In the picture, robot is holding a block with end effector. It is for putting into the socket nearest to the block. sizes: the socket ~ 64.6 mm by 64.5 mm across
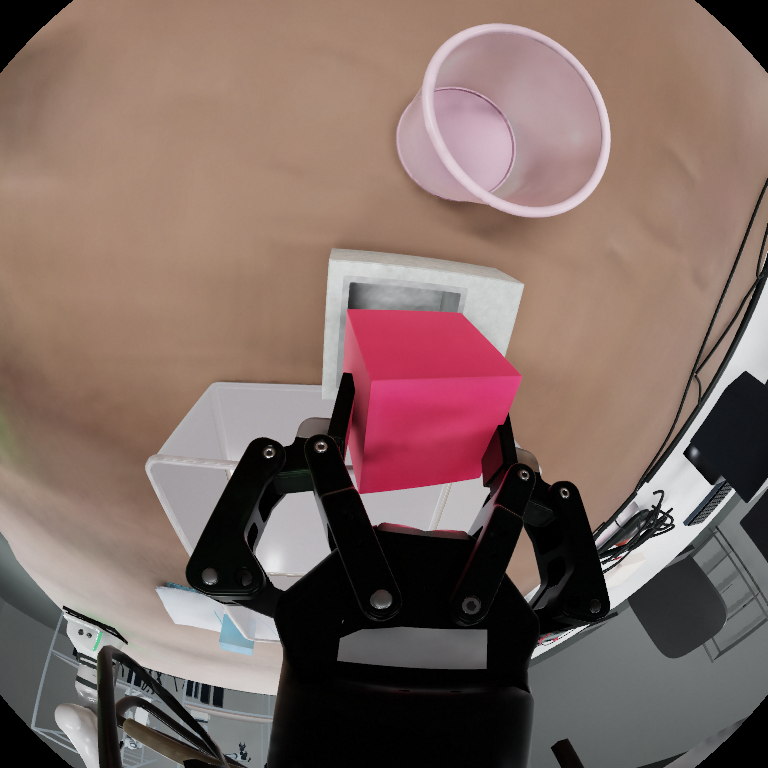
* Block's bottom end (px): [398, 361]
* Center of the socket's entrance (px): [399, 339]
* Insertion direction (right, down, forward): [-0.11, -0.51, 0.85]
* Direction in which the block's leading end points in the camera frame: [-0.22, -0.57, 0.79]
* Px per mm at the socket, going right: 1.7
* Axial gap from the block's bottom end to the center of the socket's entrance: 20.0 mm
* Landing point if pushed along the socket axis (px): [393, 346]
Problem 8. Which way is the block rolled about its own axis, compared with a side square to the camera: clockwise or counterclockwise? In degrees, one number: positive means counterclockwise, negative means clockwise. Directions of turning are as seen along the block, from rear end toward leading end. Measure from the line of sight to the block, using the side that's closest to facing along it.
-30
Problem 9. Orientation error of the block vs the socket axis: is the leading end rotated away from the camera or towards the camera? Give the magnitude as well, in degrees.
7° towards
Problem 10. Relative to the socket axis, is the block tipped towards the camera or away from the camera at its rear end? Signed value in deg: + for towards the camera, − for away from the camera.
-7
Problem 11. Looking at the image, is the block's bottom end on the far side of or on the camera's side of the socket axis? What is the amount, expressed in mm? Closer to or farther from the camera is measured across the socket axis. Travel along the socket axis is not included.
3.3 mm to the far side
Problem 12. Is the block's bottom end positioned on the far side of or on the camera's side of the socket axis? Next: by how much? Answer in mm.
3.3 mm to the far side
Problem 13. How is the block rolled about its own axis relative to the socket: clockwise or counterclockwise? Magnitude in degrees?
1° counterclockwise
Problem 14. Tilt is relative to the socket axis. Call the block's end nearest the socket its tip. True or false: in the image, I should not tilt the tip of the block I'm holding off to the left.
True
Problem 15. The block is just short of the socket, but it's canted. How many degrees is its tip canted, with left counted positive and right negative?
+5°
